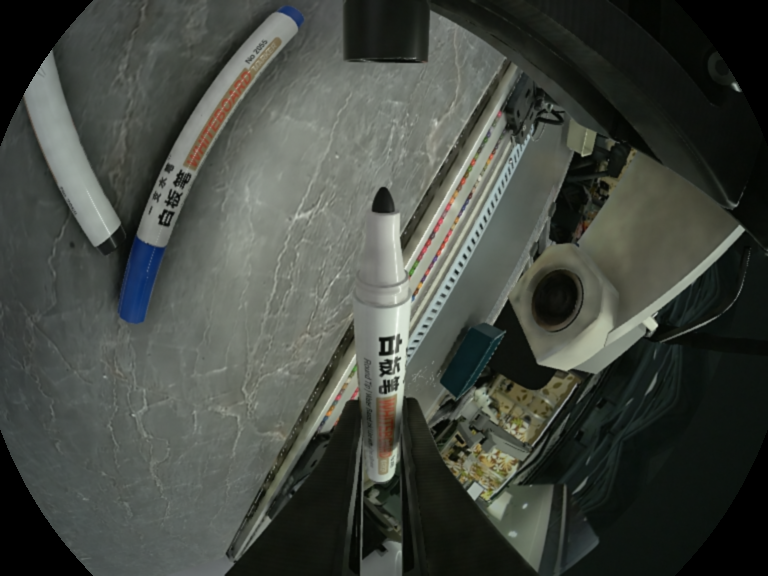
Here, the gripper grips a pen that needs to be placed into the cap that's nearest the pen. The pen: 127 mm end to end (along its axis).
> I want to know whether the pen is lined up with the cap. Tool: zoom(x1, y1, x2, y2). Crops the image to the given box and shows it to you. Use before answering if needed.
zoom(120, 0, 470, 350)
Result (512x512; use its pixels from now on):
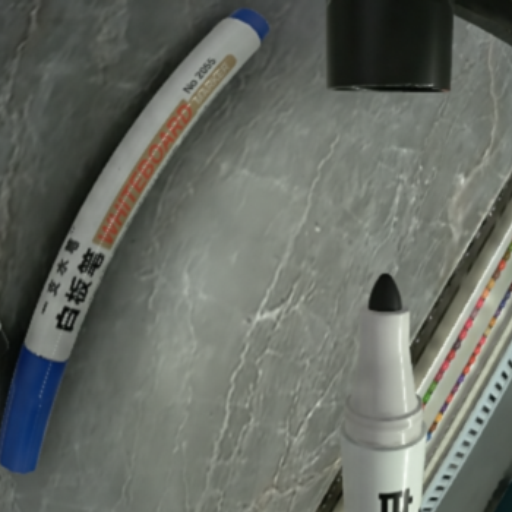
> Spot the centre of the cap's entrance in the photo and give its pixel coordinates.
(388, 88)
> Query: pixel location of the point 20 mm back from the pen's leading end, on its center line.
(383, 405)
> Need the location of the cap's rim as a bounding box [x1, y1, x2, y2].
[334, 85, 442, 92]
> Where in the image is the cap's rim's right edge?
(442, 91)
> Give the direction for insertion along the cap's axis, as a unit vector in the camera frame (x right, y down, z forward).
[0.02, -0.73, -0.68]
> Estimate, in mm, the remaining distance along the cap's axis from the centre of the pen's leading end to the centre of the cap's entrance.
24.3 mm
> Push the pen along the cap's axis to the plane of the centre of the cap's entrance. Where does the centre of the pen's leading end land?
(388, 88)
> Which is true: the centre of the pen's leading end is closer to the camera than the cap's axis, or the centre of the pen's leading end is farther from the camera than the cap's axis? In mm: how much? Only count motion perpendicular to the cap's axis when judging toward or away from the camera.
Can't tell exactly from this view: somewhere between 7.0 mm closer and 7.0 mm farther. I'd look again from closer, or from another side.
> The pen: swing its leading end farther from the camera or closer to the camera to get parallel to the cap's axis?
Closer
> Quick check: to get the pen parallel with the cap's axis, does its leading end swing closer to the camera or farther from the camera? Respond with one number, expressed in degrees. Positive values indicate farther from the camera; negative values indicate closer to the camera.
-13
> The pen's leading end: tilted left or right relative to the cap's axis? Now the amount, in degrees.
0°
